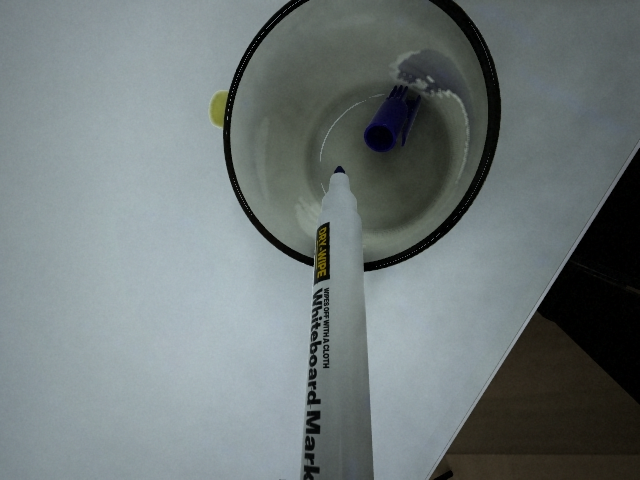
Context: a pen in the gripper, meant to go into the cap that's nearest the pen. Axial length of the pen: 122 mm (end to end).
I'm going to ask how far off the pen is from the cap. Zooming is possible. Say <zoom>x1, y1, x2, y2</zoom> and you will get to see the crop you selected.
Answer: <zoom>240, 70, 420, 250</zoom>
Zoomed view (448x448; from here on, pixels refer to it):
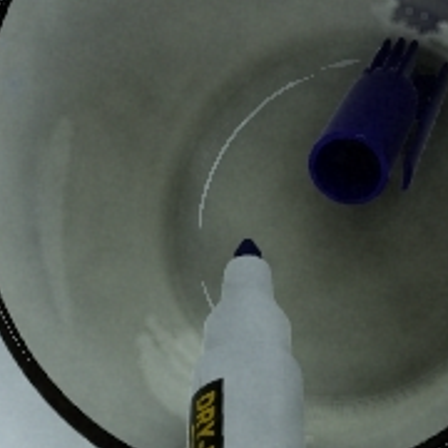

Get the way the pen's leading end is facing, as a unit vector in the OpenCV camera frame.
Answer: [0.05, -0.81, 0.59]

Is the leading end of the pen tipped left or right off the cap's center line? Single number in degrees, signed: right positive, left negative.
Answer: -20

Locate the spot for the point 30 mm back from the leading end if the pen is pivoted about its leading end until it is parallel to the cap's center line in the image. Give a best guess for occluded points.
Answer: (166, 376)

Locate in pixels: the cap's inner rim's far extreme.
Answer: (332, 195)

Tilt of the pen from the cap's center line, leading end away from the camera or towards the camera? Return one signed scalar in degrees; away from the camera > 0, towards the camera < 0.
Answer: 8

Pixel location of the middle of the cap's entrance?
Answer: (347, 170)

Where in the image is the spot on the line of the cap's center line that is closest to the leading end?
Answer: (285, 287)

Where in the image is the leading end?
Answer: (247, 241)

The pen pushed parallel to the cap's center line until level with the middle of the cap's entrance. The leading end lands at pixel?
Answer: (317, 126)

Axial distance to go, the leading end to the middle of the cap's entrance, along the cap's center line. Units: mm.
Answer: 35 mm

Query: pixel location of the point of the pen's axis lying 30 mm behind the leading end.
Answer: (246, 387)

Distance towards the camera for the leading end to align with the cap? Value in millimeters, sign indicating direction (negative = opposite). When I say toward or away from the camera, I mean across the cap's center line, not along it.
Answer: -5

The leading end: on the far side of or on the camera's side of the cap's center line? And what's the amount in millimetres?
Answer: camera's side, 5 mm

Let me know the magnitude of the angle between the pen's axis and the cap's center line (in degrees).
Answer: 21°
